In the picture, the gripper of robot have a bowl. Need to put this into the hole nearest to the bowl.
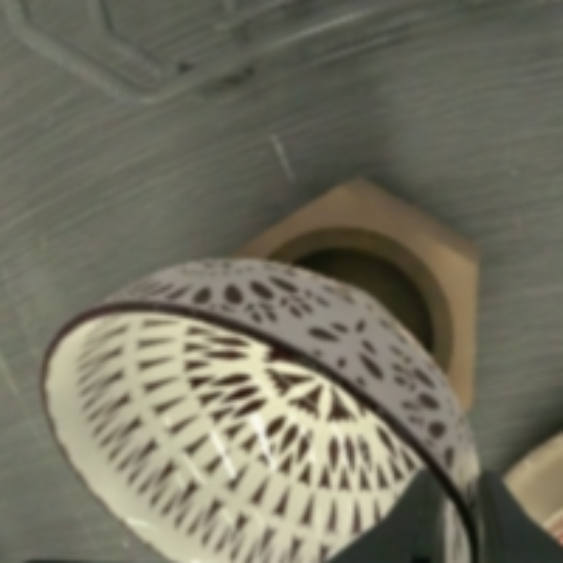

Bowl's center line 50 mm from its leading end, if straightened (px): x=285, y=420
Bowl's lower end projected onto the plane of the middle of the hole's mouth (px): x=342, y=333
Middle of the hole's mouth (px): x=343, y=335
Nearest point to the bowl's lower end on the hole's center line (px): x=336, y=346

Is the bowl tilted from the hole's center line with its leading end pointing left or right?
Right

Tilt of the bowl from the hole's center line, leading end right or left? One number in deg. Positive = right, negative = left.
13
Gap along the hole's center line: 10 mm

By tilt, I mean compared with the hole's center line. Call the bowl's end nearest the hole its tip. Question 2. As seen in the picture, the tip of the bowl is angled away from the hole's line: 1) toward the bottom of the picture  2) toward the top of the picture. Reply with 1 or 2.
2
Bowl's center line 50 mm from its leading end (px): x=256, y=474

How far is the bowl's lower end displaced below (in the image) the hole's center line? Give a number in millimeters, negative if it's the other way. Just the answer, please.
-1
